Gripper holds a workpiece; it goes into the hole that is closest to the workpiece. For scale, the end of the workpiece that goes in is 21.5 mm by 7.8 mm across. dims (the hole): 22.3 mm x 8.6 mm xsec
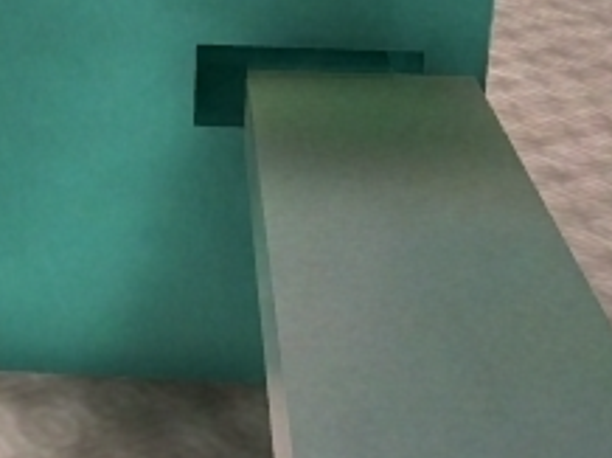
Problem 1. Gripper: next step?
Shift the workpiece 4 mm left and 2 mm closer to the camera. Then push it straight in.
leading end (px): [357, 110]
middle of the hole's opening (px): [307, 89]
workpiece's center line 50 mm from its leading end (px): [442, 385]
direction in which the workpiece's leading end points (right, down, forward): [0.07, -0.32, 0.94]
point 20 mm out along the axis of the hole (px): [323, 166]
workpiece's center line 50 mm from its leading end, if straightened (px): [437, 382]
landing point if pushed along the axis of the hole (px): [353, 95]
